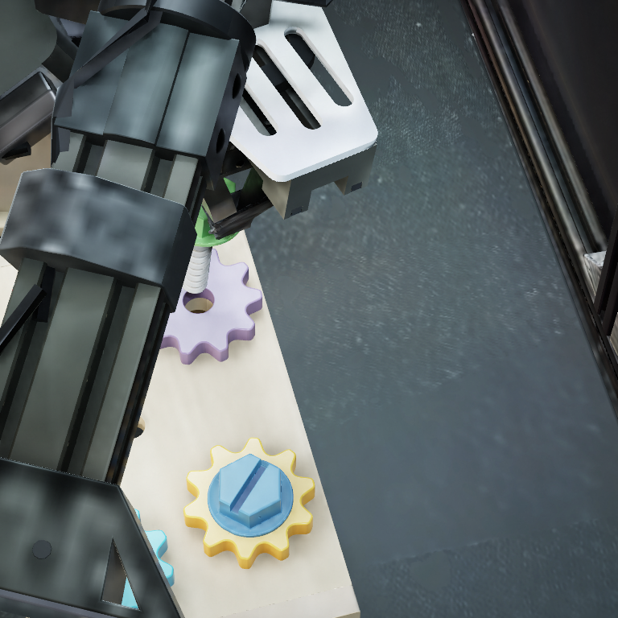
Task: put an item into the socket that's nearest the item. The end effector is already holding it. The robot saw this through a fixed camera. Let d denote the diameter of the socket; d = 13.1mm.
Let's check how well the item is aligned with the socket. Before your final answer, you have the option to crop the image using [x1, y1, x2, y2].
[130, 190, 270, 330]
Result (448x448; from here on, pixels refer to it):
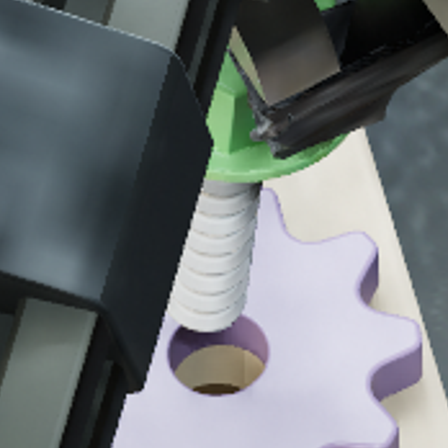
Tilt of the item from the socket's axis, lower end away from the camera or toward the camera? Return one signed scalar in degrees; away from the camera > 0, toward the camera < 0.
-4
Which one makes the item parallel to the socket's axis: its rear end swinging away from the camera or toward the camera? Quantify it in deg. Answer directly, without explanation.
4 deg toward
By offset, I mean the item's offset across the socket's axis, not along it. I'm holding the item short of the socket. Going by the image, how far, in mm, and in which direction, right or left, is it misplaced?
2 mm, left
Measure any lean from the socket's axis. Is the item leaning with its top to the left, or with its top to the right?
Top to the right
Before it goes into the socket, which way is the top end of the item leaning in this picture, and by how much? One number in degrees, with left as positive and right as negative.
-7°
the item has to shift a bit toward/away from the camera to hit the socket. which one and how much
toward, 4 mm
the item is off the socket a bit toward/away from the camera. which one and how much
away, 4 mm
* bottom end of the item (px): (200, 300)
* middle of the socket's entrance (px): (218, 352)
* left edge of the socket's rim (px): (168, 356)
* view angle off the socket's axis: 32 deg
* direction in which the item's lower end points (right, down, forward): [-0.12, 0.60, 0.79]
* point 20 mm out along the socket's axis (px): (211, 269)
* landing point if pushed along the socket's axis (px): (202, 330)
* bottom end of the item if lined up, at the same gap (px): (215, 323)
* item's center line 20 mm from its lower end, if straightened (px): (193, 216)
